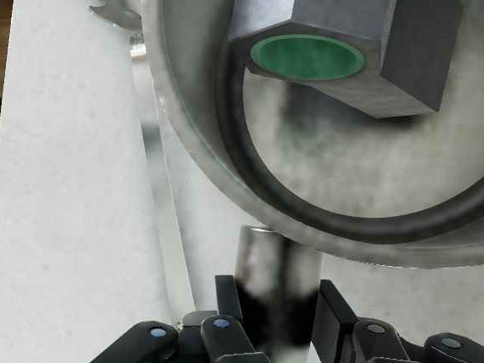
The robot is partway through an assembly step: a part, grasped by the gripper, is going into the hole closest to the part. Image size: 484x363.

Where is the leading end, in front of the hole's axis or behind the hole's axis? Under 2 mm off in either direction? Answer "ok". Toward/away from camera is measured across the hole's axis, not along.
in front
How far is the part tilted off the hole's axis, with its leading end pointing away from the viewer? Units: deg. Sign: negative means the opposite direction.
-4
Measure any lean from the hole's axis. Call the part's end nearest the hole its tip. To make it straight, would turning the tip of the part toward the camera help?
No
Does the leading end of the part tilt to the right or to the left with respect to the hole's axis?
left
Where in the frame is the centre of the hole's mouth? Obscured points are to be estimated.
(305, 59)
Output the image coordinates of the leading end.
(283, 227)
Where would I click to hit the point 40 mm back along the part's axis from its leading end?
(268, 332)
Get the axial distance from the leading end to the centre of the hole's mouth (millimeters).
61 mm
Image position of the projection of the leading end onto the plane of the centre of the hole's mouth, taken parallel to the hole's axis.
(318, 52)
